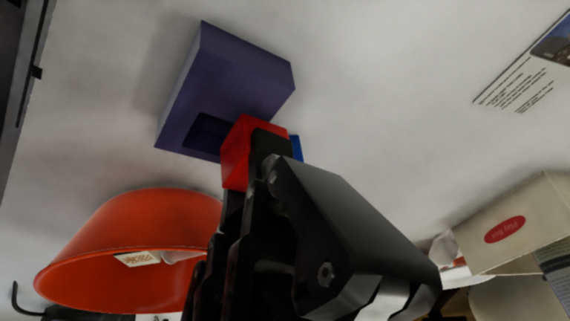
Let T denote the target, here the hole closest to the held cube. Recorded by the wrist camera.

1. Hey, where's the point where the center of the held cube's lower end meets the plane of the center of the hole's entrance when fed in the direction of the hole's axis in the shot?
[252, 132]

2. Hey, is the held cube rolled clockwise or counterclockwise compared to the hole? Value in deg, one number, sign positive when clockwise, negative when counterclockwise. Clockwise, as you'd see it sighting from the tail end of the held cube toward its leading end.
1

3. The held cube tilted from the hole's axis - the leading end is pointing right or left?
left

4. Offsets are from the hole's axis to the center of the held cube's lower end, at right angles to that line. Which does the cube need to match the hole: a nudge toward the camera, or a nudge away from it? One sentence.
It needs a nudge away from the camera.

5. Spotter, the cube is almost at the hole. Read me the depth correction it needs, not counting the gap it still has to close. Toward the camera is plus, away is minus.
-3.8 mm

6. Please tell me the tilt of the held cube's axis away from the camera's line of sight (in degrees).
44°

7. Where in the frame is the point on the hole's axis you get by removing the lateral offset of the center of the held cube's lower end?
[215, 143]

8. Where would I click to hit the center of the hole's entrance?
[215, 137]

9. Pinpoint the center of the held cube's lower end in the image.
[252, 138]

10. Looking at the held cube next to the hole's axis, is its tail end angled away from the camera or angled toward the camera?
toward

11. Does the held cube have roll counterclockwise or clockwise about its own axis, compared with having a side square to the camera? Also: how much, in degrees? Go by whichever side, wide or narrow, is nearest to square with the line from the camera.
clockwise, 34°

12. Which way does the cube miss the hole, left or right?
right

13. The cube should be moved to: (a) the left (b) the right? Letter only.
a

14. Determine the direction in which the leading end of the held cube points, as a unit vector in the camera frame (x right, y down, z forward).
[-0.17, -0.74, 0.66]

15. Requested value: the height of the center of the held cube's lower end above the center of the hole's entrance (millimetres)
4.3 mm

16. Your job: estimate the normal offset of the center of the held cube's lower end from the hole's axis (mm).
21.7 mm
